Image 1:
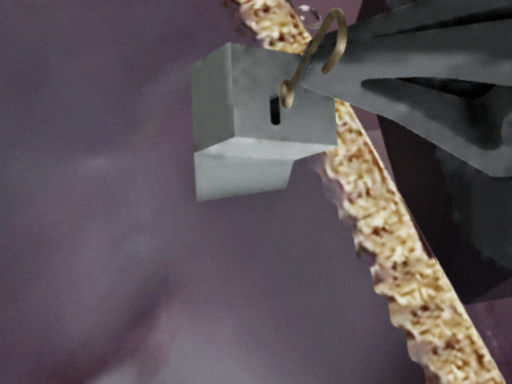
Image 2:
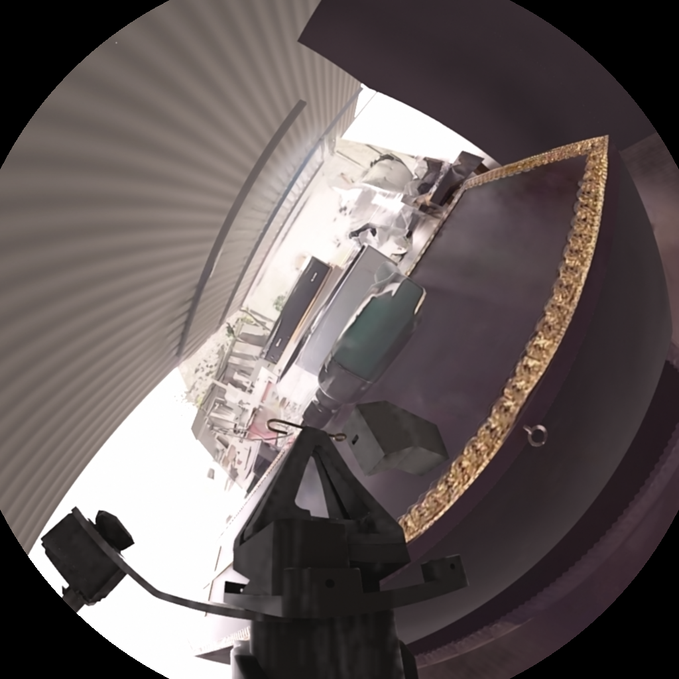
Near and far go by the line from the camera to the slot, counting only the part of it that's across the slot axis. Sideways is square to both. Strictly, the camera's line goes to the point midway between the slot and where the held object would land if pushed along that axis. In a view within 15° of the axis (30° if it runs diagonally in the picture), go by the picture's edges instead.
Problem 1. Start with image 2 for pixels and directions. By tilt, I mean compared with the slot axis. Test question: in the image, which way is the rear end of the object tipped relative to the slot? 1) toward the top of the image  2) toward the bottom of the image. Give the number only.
1
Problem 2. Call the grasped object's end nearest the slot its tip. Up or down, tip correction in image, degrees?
Up 20.8°
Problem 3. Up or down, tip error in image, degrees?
Down 20.8°
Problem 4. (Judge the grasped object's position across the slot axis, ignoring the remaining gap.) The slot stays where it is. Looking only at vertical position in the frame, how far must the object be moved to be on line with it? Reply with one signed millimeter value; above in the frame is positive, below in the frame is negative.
-2 mm
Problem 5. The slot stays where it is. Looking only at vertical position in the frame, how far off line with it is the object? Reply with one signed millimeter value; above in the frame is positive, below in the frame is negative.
+2 mm
